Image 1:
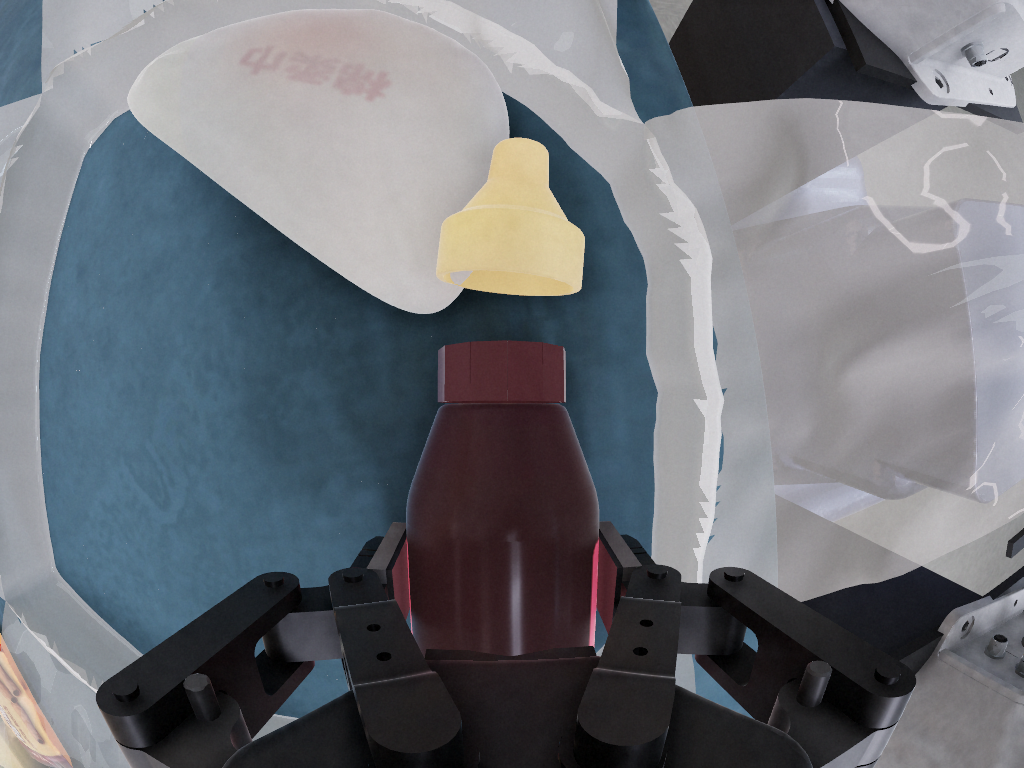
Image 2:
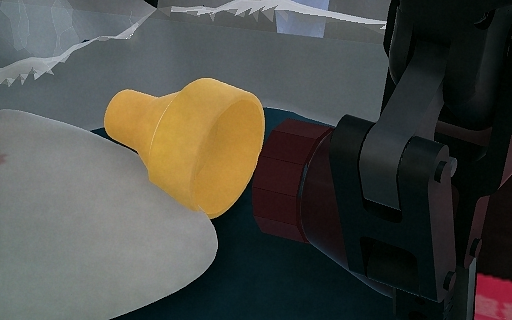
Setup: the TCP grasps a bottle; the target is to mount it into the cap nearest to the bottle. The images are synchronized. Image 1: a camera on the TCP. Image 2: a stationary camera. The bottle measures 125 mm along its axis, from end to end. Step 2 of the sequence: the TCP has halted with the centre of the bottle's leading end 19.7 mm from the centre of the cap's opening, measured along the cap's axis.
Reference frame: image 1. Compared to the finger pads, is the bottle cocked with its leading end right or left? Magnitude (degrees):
0°
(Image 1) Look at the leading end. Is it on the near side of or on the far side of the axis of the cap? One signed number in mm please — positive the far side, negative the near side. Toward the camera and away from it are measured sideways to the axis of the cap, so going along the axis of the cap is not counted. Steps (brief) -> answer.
Image 1: leading end at (502, 350), cap at (508, 284)
Image 2: leading end at (281, 176), cap at (229, 157)
Let g be the gap along the axis, d the offset away from image 1's camera, and s the offset to the right in image 1
s ≈ 0.1 mm
In image 1 it looks 19.3 mm out along the axis: 0.99 g + 0.17 d = 19.3
In image 2 it looks -0.4 mm across the axis (down is positive): 0.6 d - 0.8 s = -0.4
Solving: g = 19.6 mm, d = -0.5 mm
Final answer: -0.5
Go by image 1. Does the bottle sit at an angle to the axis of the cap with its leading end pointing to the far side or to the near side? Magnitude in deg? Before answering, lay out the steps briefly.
If it were straight, the bottle would be seen about 89° from end-on
It's seen about 82° from end-on
Its rear end leans 89 - 82 = 7° to the near side, so its leading end points to the far side
Final answer: 7° to the far side
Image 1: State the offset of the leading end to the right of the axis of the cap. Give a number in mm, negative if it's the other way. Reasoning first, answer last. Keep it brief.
Leading end at (502, 350), cap at (508, 284)
Gap along the axis ≈ 19.7 mm
Pushed straight in, it lands at (508, 283)
Its miss has a component of 0.3 px right
Scale that way ≈ 3.4 px/mm
Offset = 0.3 / 3.4 = 0.1 mm
Final answer: 0.1
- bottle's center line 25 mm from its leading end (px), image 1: (502, 436)
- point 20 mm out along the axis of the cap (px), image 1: (502, 351)
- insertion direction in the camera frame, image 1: [0.09, -0.99, -0.04]
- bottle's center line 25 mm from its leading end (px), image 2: (353, 193)
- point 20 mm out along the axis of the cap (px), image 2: (282, 178)
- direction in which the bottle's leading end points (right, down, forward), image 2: [-0.87, -0.20, 0.46]
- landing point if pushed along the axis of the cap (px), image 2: (229, 155)
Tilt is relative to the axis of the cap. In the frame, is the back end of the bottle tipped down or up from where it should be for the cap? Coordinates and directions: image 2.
up
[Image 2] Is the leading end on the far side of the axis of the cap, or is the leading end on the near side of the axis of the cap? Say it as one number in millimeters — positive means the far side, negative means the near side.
-0.5
